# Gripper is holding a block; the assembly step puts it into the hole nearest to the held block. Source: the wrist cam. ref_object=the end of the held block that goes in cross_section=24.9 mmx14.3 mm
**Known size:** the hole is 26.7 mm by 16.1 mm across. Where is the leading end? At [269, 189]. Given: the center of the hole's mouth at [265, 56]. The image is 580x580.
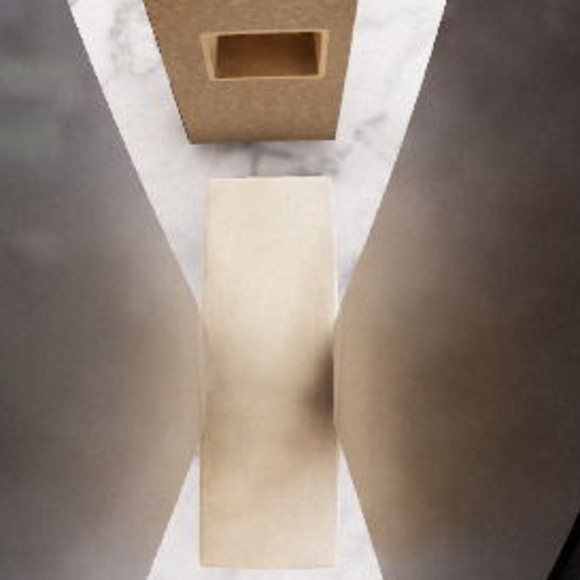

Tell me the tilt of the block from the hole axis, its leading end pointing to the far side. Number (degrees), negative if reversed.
-3
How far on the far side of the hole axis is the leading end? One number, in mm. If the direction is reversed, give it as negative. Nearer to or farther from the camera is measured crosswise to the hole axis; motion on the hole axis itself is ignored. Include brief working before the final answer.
Leading end at [269, 189], hole at [265, 56]
Gap along the axis ≈ 34.1 mm
Pushed straight in, it lands at [266, 65]
Its miss has a component of 9.6 px to the far side
Scale that way ≈ 2.65 px/mm
Offset = 9.6 / 2.65 = 3.6 mm
Answer: 3.6
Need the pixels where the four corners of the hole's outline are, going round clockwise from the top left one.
[206, 35], [322, 31], [318, 75], [214, 78]
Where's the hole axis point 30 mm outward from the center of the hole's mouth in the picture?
[267, 164]
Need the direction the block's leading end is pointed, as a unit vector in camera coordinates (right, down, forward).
[0.01, -0.93, 0.37]
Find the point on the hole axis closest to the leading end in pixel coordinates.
[268, 182]
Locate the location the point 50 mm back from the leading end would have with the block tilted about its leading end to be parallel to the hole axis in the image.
[271, 437]
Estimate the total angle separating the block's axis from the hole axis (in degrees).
3°
